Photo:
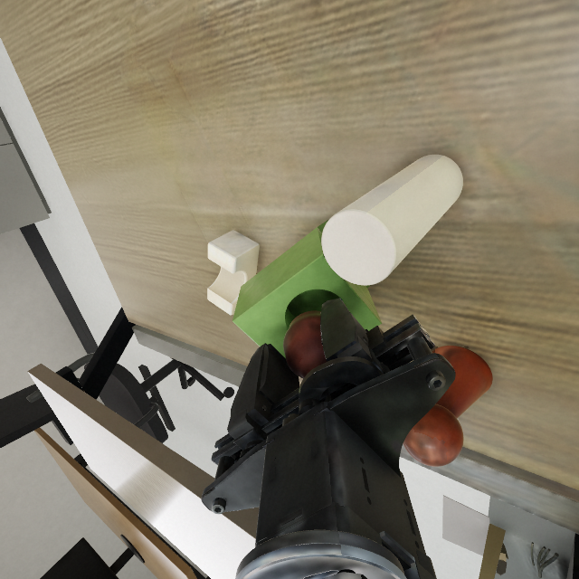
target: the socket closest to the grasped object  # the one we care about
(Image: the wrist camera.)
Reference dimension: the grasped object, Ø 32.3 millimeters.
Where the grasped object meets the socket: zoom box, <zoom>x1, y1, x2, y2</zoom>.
<zoom>220, 230, 370, 380</zoom>
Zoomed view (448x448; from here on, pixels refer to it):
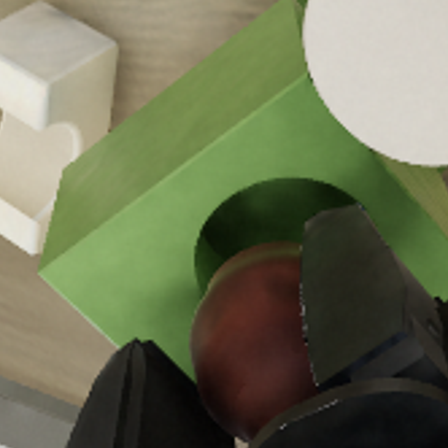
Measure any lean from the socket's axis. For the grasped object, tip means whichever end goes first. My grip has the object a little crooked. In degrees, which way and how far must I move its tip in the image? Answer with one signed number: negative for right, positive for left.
-4°
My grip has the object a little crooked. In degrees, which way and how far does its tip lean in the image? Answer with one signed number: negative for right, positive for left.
4°
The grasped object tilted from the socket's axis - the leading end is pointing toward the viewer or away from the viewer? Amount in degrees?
6° toward
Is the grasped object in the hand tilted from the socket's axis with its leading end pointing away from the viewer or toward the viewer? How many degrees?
6° toward
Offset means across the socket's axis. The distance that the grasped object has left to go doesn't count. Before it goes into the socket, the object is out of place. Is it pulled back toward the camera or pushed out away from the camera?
Pushed out
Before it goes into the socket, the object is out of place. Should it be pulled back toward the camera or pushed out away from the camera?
Pulled back
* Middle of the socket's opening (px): (288, 260)
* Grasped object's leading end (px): (276, 298)
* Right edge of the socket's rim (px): (382, 250)
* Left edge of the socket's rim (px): (194, 270)
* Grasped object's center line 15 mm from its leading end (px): (288, 356)
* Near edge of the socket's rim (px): (279, 178)
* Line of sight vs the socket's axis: 33°
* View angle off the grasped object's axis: 40°
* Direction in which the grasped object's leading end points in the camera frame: [-0.08, -0.55, 0.83]
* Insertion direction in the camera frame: [0.00, -0.47, 0.88]
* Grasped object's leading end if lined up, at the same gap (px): (288, 266)
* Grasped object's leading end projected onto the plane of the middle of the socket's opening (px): (275, 292)
